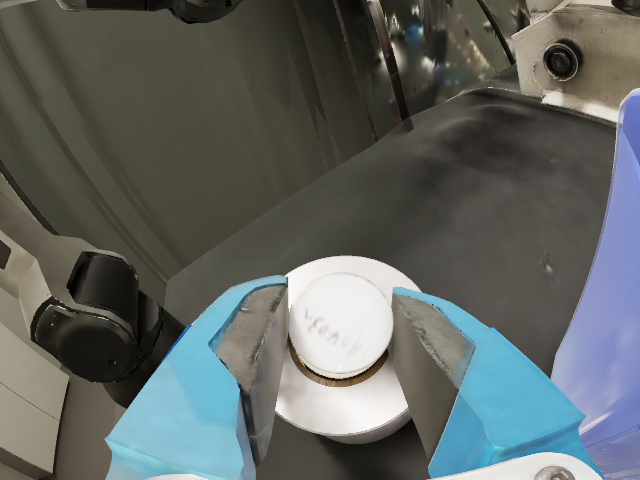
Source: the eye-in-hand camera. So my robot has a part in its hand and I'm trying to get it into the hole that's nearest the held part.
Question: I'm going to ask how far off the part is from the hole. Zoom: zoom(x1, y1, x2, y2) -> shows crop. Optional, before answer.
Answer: zoom(280, 270, 430, 420)
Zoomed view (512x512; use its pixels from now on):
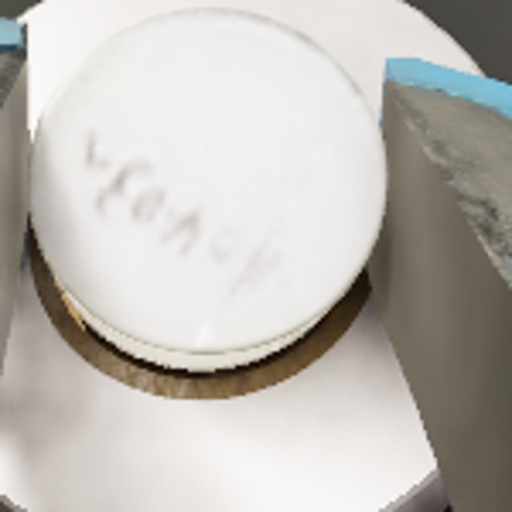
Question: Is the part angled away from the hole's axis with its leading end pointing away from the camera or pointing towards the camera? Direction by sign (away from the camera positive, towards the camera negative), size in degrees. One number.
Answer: 11.9
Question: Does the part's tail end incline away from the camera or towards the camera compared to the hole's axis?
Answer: towards
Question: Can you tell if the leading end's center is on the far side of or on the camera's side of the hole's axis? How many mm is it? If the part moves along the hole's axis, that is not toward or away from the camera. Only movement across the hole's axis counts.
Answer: 0 mm
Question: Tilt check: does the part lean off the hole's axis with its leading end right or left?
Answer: left
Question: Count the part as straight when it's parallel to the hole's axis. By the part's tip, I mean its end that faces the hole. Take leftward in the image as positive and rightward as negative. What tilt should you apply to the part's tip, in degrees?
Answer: -3.5°
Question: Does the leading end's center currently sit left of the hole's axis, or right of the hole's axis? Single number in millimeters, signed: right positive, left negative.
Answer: 0
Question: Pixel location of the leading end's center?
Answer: [202, 211]
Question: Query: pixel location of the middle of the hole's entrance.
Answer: [203, 225]
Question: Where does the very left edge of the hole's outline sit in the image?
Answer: [50, 261]
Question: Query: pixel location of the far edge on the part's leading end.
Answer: [167, 64]
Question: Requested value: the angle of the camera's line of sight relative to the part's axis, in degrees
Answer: 10.1
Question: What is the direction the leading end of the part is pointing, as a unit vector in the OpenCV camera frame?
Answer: [0.04, 0.46, 0.88]
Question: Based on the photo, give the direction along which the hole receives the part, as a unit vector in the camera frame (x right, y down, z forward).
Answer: [0.14, 0.62, 0.77]
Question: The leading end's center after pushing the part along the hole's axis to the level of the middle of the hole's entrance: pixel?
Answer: [206, 224]
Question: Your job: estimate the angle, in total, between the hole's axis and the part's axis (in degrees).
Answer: 12.4
